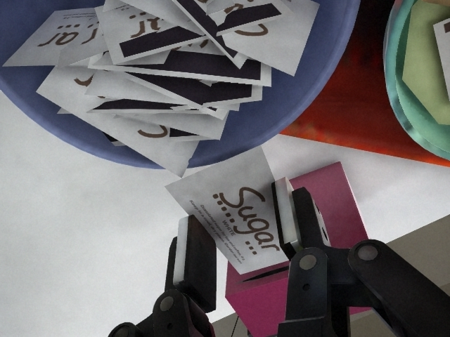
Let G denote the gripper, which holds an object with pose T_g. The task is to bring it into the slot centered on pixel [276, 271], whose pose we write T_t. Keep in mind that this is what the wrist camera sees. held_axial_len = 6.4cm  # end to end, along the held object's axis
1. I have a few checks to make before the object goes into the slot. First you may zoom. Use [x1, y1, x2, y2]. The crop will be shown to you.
[160, 97, 400, 337]
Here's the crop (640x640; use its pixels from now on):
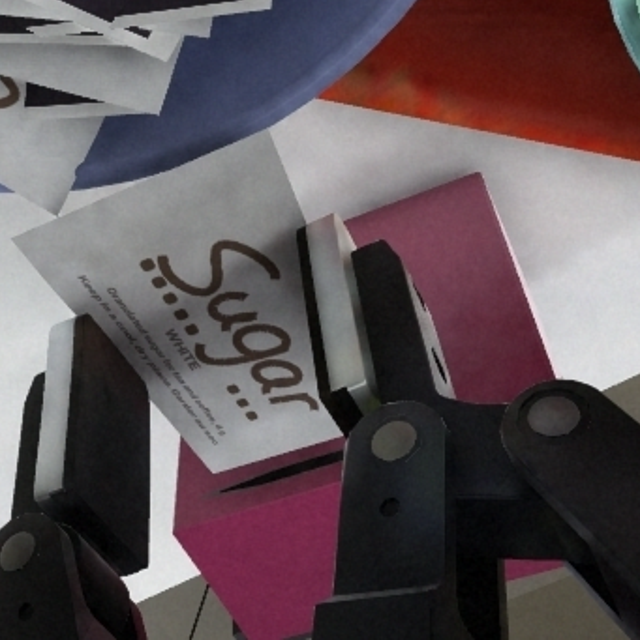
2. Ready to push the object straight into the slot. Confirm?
Not yet. Tilt the object's back end 5° away from the camera, pivoting on its leading end. Move the object 7 mm away from the camera. Then push it straight in.
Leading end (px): (298, 448)
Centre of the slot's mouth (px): (308, 465)
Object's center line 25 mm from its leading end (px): (242, 357)
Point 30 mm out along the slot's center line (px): (241, 352)
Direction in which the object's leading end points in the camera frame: [0.44, 0.73, 0.53]
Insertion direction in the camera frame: [0.45, 0.78, 0.44]
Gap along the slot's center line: 11 mm
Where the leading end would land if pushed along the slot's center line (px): (321, 487)
